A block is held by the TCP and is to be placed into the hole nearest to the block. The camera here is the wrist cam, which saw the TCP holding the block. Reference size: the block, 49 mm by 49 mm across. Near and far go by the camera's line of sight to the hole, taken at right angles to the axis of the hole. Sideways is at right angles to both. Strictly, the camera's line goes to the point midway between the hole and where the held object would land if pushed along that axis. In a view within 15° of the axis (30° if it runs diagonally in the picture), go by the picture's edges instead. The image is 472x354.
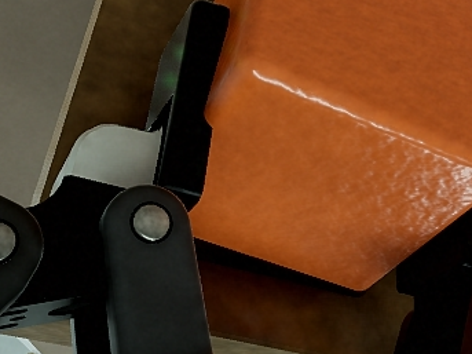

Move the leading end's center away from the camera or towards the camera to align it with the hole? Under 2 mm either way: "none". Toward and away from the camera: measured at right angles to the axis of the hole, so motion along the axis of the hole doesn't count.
Away
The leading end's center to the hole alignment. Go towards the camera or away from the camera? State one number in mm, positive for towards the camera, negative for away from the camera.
-3
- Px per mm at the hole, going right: 4.4
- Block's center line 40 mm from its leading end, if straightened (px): (364, 65)
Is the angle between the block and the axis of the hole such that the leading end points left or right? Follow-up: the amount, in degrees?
Right, 3°
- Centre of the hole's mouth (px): (270, 165)
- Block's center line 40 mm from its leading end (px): (362, 49)
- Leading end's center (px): (270, 162)
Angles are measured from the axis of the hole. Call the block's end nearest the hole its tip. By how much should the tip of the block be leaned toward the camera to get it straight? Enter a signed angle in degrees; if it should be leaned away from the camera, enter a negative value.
-4°
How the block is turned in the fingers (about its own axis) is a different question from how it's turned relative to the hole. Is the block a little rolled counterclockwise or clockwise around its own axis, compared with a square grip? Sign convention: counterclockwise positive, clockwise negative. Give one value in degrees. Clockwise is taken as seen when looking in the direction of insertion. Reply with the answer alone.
-6
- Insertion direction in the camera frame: [-0.47, 0.53, 0.71]
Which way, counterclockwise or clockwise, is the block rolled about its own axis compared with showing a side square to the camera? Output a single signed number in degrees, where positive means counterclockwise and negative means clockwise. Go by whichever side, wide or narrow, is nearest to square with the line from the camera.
25
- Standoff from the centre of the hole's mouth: 4 mm
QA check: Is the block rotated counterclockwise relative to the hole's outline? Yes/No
No
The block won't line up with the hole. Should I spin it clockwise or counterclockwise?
Spin it 5° counterclockwise.
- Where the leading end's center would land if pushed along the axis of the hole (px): (262, 170)
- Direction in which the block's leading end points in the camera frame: [-0.46, 0.61, 0.65]
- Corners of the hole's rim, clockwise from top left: (181, 41), (366, 106), (367, 300), (139, 245)
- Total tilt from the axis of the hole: 5°
